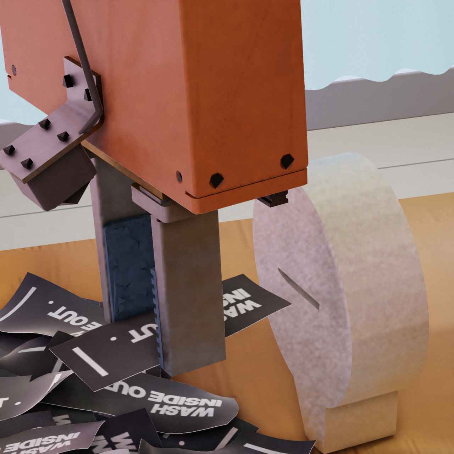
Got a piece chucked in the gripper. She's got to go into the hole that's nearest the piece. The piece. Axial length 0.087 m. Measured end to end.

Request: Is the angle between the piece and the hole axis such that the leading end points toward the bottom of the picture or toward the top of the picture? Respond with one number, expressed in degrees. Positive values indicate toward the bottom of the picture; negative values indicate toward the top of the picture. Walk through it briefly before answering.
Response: Leading end at x=269, y=290
50 mm back along its center line: x=157, y=335
If it were straight, that would be at x=149, y=319
The difference has a component of 16.8 px toward the bottom of the picture
At about 2.61 px/mm, that's 16.8 / 2.61 = 6.4 mm
Its tail end leans asin(6.4 / 50) = 7° that way, so its leading end points toward the top of the picture
=> -7
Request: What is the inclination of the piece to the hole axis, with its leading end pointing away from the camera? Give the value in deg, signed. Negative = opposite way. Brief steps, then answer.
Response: If it were straight, the piece would be seen about 72° from end-on
It's seen about 67° from end-on
Its tail end leans 72 - 67 = 5° nearer to the camera, so its leading end points further from the camera
=> +5
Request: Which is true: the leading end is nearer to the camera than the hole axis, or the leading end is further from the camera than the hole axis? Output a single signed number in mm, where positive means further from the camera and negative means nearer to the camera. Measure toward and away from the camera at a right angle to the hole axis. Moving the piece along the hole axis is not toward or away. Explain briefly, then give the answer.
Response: Leading end at x=269, y=290, hole at x=298, y=289
Gap along the axis ≈ 9.9 mm
Pushed straight in, it lands at x=292, y=284
Its miss has a component of 4.7 px further from the camera
Scale that way ≈ 0.83 px/mm
Offset = 4.7 / 0.83 = 5.7 mm
=> +5.7
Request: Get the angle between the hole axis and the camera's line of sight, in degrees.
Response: 71
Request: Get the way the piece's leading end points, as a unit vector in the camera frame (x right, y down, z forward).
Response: [0.86, -0.33, 0.38]
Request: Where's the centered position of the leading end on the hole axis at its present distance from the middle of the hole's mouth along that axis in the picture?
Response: x=275, y=295
